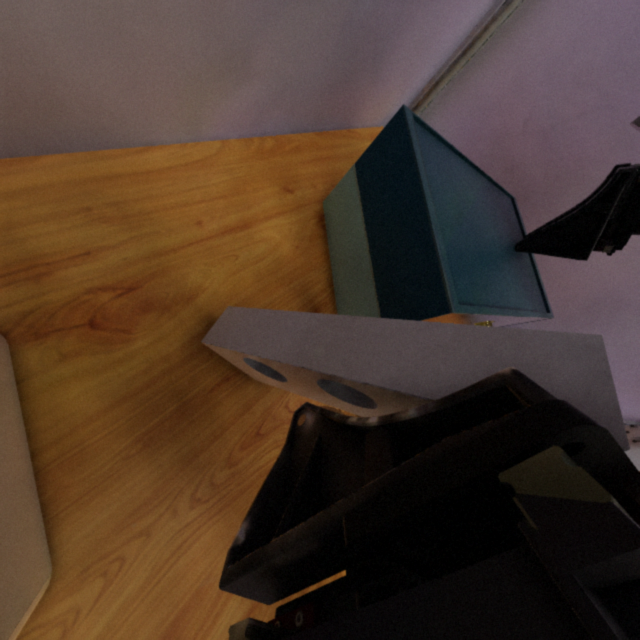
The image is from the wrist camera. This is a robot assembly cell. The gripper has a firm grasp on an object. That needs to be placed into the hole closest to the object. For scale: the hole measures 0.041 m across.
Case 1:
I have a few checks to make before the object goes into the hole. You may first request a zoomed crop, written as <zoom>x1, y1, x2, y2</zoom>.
<zoom>290, 350, 400, 460</zoom>
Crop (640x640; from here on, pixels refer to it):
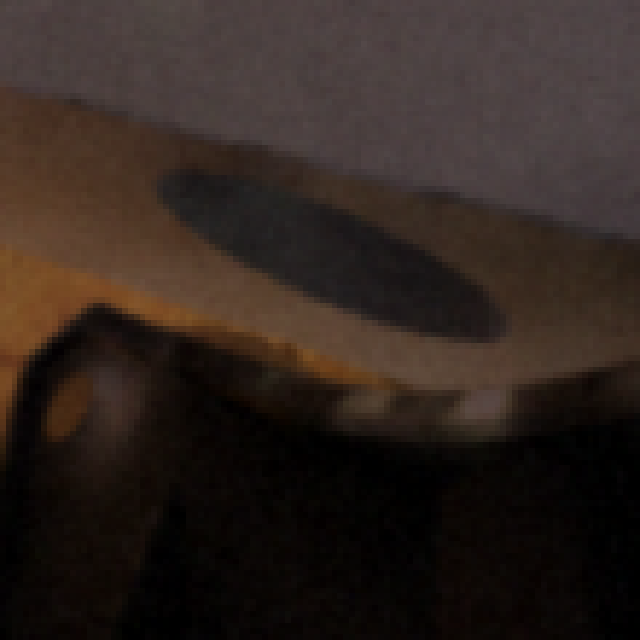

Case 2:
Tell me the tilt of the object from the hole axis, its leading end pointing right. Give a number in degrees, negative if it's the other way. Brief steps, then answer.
Leading end at (288, 351)
10 mm back along its center line: (242, 437)
If it were straight, that would be at (255, 444)
The difference has a component of 14.2 px left
At about 9.69 px/mm, that's 14.2 / 9.69 = 1.5 mm
Its tail end leans asin(1.5 / 10) = 9° that way, so its leading end points right
So: 9

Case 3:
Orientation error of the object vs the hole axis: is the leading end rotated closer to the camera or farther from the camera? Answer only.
Closer

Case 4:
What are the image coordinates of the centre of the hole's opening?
(325, 259)

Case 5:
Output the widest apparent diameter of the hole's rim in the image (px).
384 px

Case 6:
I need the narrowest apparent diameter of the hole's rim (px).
92 px

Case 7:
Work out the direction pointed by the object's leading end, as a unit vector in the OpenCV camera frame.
[0.52, -0.77, 0.37]

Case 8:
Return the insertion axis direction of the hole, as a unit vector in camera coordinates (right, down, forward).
[0.39, -0.79, 0.47]

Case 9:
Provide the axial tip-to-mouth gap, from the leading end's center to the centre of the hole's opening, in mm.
9.8 mm

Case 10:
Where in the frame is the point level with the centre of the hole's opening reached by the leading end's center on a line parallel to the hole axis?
(318, 265)
